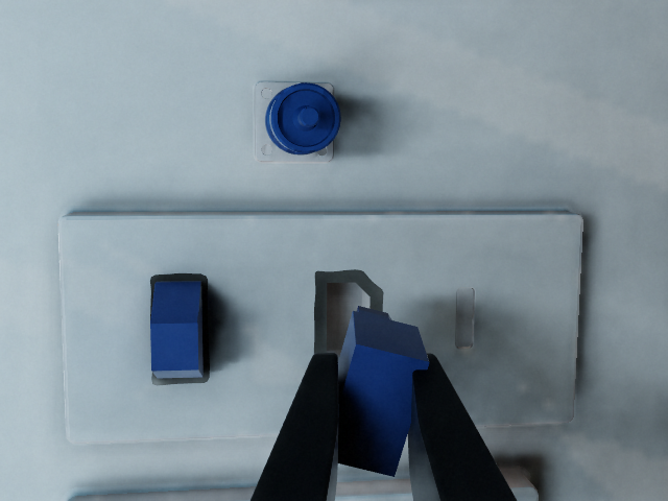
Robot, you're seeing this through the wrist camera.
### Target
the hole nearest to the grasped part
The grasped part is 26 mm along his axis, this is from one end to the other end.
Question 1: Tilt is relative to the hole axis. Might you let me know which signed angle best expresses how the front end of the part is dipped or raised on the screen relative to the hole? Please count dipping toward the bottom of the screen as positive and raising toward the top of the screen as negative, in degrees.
-7°

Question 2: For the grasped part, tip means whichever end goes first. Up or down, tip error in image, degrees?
Up 7°

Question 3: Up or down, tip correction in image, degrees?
Down 7°

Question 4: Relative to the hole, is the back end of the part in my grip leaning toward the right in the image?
No

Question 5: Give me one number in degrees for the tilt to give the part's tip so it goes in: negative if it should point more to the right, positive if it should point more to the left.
+8°

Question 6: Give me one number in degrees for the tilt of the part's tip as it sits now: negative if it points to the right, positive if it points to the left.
-8°
